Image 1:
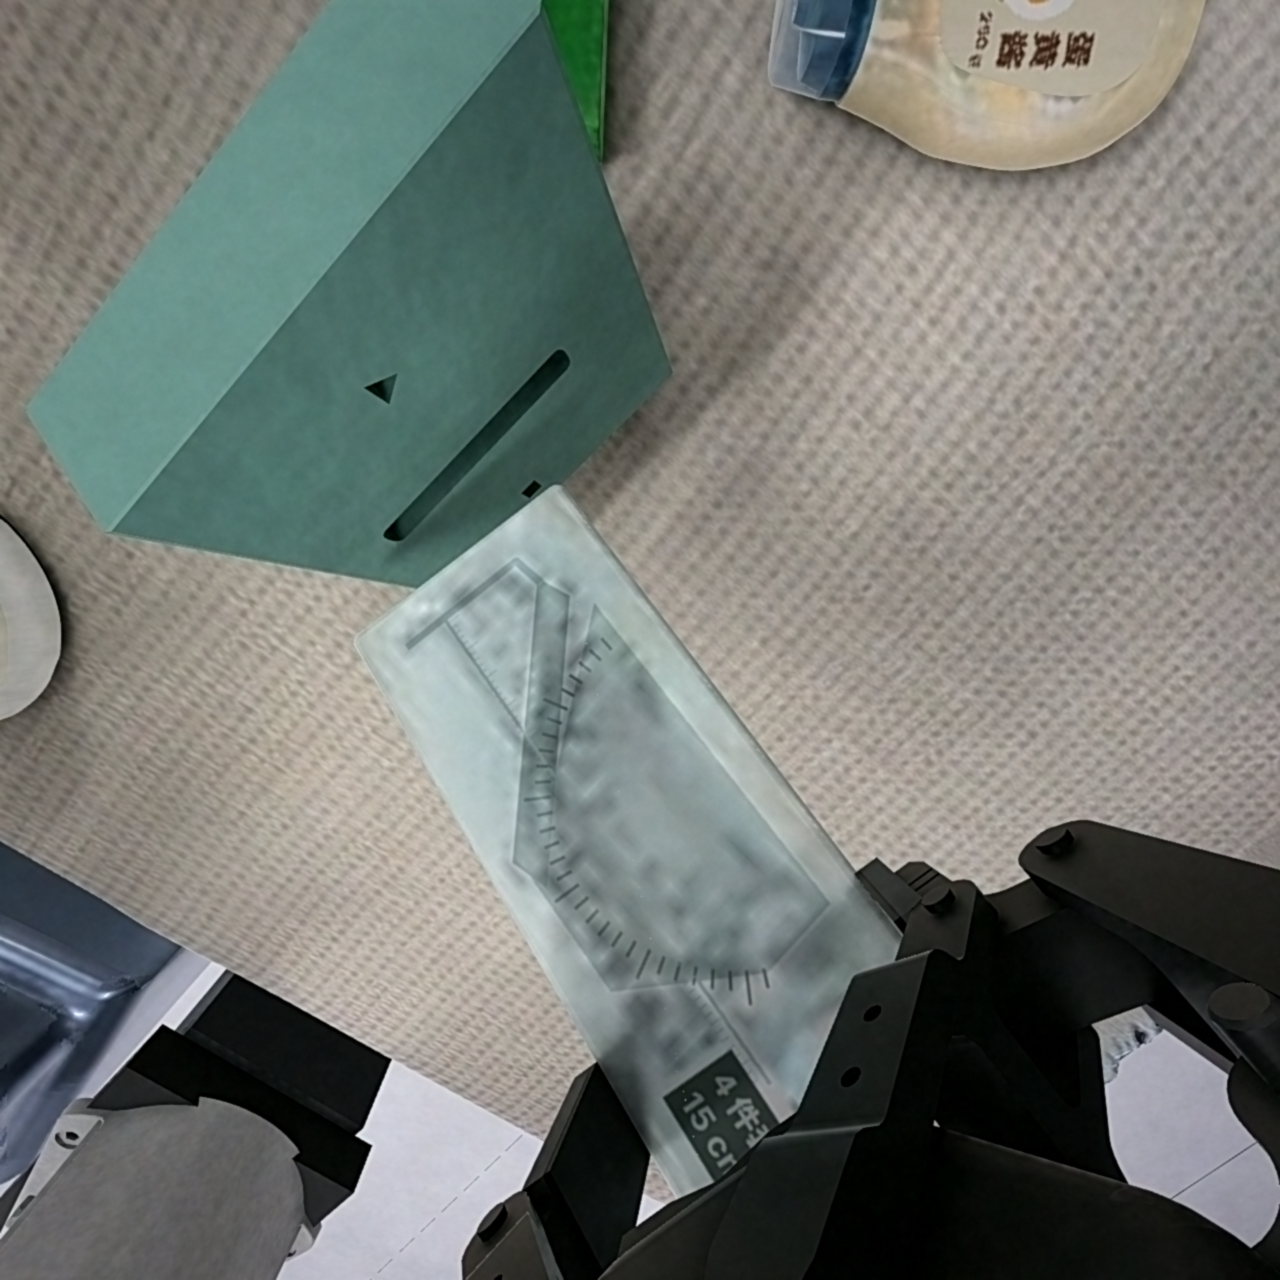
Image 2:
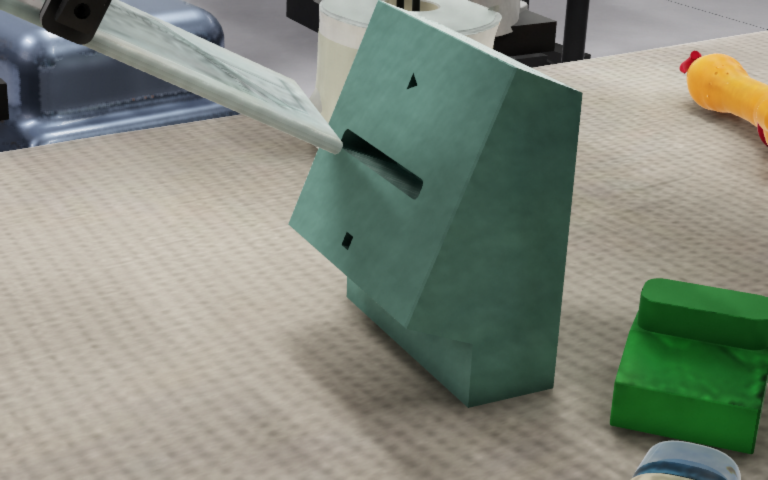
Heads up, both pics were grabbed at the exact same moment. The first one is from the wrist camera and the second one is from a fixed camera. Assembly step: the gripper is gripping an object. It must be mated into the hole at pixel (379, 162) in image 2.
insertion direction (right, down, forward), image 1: [-0.64, -0.75, 0.17]
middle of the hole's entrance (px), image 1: [475, 451]
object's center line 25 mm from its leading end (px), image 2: [273, 97]

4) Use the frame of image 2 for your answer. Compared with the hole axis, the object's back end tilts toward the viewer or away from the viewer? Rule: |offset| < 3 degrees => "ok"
ok
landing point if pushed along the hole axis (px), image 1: [406, 499]

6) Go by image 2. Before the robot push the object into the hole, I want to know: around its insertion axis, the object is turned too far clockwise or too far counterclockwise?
Too far clockwise

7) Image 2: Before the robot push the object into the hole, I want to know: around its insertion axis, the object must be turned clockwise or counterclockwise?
Counterclockwise
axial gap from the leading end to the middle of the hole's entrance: 27.0 mm
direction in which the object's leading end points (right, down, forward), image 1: [-0.57, -0.78, 0.25]

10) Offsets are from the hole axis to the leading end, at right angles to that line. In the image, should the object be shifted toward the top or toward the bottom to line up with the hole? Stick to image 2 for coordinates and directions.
Toward the bottom

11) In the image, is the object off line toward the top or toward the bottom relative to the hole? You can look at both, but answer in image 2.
Toward the top
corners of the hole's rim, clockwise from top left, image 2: [346, 127], [424, 181], [416, 201], [338, 145]

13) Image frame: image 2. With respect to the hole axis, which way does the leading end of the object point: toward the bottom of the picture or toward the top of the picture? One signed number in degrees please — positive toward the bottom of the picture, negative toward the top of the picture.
5.7

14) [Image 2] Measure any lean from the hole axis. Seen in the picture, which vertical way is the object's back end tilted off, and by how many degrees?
Up, 5.7°
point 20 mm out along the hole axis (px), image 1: [512, 495]
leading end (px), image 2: [316, 117]
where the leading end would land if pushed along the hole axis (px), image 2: [362, 131]
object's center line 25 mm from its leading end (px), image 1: [498, 626]

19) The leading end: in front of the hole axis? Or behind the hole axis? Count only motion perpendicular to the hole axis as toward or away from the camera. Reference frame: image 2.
behind
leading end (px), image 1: [456, 562]
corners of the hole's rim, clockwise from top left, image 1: [560, 345], [573, 363], [400, 543], [379, 536]
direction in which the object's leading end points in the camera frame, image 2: [0.79, 0.32, 0.52]
